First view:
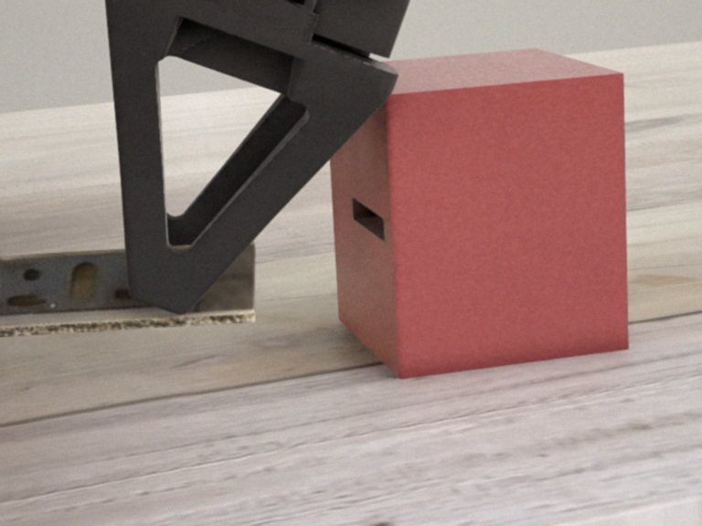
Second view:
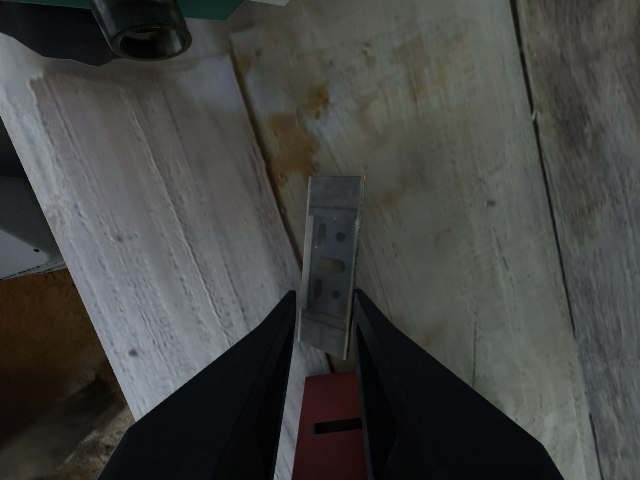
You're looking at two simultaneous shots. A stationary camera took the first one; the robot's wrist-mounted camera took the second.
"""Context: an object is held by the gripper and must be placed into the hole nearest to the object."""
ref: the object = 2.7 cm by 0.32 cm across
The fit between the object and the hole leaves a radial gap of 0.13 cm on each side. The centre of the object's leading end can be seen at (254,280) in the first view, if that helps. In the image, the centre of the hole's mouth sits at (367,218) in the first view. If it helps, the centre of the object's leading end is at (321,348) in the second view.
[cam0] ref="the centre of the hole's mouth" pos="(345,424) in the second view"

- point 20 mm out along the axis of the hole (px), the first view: (291,227)
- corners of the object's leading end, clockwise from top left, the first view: (254,240), (255,249), (255,322), (254,313)
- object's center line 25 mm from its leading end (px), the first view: (154,286)
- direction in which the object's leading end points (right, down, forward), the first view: [1.00, -0.06, 0.00]
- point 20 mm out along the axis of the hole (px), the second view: (338,384)
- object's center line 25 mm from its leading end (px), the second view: (326,299)
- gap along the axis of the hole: 31 mm
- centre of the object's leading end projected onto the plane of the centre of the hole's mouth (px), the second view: (332,406)
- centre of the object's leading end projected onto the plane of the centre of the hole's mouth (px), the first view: (376,266)
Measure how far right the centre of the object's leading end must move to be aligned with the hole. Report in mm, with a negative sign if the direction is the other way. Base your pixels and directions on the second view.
+5
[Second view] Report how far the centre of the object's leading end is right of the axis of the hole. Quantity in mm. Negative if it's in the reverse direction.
-5
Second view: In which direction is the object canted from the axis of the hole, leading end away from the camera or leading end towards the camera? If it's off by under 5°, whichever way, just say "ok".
ok
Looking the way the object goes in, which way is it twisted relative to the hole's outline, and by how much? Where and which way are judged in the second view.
Clockwise, 27.7°
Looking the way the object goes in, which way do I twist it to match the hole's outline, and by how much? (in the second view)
Counterclockwise, 27.7°
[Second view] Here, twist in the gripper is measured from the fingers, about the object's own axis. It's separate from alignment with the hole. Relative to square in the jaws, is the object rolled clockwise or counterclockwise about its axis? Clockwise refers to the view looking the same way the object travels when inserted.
clockwise
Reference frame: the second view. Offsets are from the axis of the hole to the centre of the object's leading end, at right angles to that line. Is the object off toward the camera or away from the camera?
away from the camera
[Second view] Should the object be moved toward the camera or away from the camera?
toward the camera
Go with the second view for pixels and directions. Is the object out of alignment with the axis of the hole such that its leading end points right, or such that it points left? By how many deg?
14.3° left
